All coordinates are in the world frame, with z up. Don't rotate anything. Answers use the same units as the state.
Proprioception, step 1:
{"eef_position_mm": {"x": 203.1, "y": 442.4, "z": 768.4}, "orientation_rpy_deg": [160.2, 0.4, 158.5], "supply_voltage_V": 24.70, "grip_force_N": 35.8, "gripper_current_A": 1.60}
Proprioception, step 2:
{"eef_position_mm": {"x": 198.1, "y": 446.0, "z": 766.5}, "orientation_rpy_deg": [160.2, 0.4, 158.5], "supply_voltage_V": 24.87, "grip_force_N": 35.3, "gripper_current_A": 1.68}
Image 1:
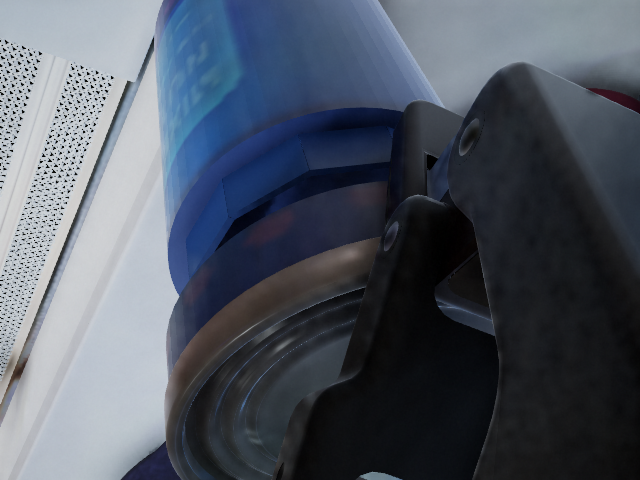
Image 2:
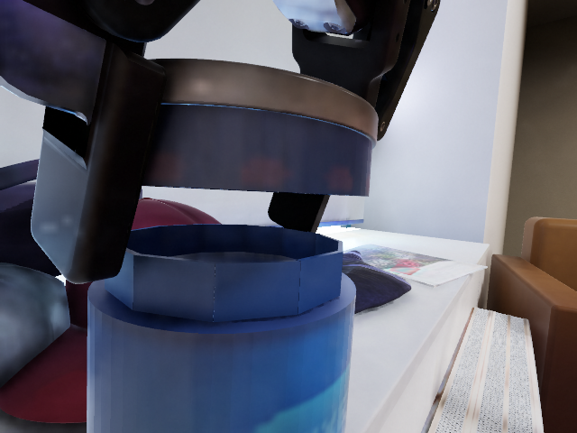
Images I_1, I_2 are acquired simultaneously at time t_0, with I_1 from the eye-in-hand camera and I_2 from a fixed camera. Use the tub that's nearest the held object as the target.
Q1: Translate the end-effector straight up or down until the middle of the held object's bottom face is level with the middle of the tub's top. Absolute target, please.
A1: {"x": 198.1, "y": 446.0, "z": 752.8}
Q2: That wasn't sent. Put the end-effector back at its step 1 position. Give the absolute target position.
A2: {"x": 203.1, "y": 442.4, "z": 768.4}
